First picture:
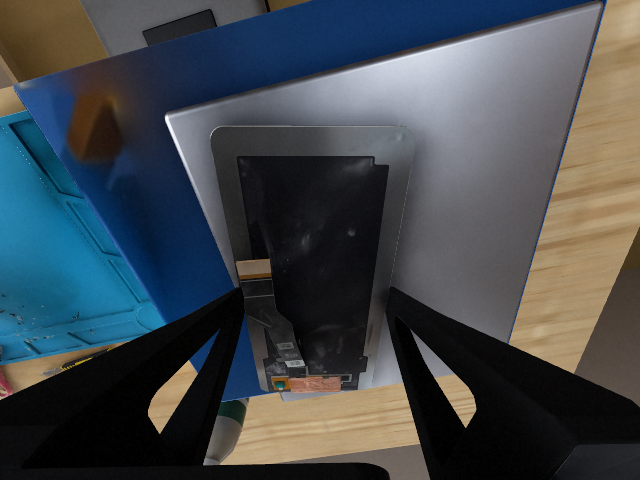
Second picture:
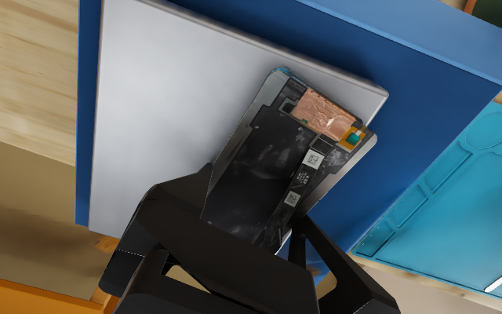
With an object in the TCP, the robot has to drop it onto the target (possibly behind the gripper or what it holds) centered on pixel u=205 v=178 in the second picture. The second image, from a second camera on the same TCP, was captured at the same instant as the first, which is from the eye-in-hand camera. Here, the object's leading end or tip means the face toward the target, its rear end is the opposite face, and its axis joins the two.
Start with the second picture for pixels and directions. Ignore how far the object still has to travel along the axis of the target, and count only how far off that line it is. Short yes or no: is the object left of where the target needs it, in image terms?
No

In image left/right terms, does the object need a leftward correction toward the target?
Yes

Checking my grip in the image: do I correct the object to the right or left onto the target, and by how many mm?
Left, 36 mm

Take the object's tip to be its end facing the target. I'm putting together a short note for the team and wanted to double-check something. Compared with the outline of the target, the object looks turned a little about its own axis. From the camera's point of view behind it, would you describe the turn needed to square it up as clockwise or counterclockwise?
Counterclockwise

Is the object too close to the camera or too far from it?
Too far

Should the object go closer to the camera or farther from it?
Closer

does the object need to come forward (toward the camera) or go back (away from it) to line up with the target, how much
forward, 3 mm
